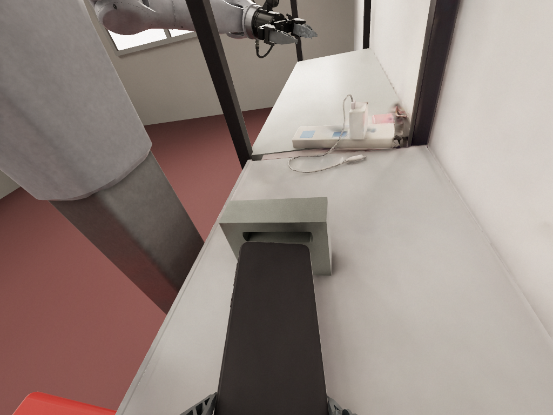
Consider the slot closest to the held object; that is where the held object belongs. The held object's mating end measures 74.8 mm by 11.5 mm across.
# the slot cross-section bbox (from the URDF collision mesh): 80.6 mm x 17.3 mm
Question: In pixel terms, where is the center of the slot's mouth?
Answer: (276, 237)
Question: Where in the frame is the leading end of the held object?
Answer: (274, 244)
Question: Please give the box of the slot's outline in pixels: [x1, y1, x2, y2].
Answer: [241, 231, 313, 242]
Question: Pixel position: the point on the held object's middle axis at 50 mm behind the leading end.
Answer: (274, 286)
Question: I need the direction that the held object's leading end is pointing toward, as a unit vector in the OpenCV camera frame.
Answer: [0.00, -0.67, 0.75]
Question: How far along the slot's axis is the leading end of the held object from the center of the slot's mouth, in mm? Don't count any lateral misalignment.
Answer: 11.0 mm
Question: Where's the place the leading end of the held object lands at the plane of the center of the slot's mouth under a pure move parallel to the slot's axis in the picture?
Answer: (276, 237)
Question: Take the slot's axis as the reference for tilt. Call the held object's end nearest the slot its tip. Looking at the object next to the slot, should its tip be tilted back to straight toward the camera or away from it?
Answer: Its tip should be tilted back toward the camera.
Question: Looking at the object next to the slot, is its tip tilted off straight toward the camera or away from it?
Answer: Its tip is tilted off away from the camera.
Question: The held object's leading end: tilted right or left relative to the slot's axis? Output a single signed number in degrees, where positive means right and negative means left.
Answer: -10
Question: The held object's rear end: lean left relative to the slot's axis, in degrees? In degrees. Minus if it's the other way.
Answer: -10
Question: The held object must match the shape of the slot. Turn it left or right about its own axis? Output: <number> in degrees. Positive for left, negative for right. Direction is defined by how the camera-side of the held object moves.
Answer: 15
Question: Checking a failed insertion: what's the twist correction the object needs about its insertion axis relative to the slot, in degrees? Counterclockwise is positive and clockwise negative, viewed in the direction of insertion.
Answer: 15°
